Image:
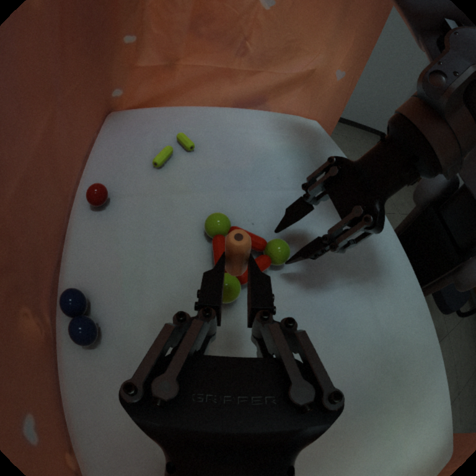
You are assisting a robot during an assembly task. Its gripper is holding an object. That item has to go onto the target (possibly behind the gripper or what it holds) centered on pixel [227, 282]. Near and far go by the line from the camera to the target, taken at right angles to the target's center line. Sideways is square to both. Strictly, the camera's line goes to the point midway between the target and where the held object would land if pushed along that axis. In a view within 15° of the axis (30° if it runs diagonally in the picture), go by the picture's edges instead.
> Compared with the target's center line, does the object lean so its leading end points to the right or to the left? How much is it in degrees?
7.7° right

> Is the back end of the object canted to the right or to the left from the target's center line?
Left

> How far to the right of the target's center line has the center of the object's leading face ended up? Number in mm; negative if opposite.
5.1

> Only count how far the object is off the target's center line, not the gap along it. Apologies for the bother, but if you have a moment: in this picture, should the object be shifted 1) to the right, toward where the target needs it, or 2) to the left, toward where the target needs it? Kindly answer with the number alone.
2

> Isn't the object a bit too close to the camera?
Yes
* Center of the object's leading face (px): (234, 280)
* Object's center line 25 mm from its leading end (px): (235, 269)
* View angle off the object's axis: 21.3°
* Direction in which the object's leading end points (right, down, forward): [-0.05, 0.53, 0.84]
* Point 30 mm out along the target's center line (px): (232, 271)
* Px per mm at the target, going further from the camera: 0.9

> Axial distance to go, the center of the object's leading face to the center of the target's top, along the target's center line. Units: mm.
Hard to tell from this far: roughly 11 to 35 mm. A closer look would help.
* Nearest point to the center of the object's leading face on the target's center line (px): (230, 275)
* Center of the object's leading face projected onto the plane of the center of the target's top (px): (231, 287)
